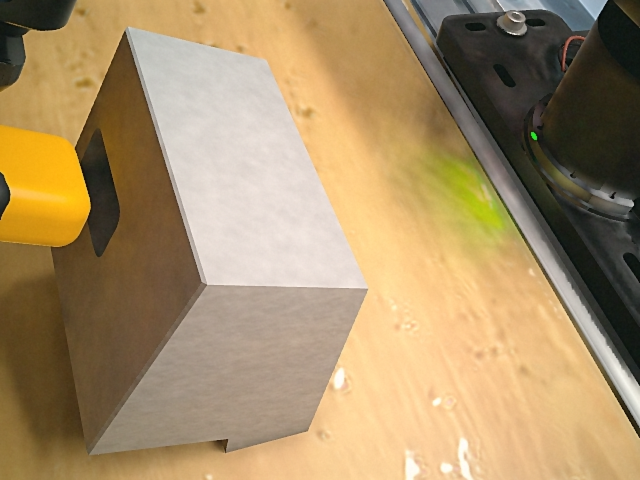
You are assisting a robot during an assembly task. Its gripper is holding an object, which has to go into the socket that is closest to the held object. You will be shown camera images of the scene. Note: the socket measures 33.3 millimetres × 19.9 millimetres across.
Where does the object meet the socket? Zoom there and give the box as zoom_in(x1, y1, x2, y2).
zoom_in(0, 80, 220, 300)
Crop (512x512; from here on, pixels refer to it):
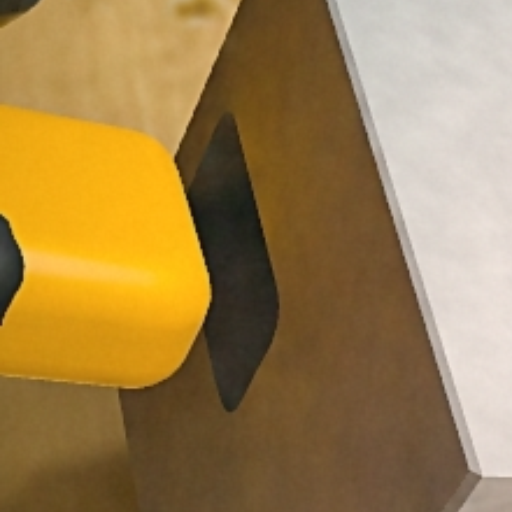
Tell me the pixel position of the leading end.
(182, 263)
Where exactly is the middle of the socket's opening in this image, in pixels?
(227, 261)
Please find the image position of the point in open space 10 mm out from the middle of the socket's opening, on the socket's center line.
(138, 252)
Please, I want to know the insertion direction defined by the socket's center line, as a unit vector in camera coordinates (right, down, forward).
[0.80, 0.06, 0.60]
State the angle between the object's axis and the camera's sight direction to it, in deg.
70°
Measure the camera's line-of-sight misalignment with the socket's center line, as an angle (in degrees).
71°
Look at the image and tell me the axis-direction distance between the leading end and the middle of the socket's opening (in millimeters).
5 mm
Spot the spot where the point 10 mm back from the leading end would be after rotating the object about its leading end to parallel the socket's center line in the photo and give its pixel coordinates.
(90, 255)
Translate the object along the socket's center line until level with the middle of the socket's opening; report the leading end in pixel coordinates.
(227, 268)
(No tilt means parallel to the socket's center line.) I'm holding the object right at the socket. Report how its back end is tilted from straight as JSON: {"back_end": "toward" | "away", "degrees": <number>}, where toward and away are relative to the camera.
{"back_end": "toward", "degrees": 2}
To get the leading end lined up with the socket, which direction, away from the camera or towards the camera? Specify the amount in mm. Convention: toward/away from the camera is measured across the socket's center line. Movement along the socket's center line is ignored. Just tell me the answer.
0 mm
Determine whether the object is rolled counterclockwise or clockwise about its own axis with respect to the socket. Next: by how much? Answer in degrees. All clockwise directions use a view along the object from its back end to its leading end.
counterclockwise, 7°
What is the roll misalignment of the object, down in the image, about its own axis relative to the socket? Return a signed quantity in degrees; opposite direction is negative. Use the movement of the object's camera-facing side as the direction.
-7
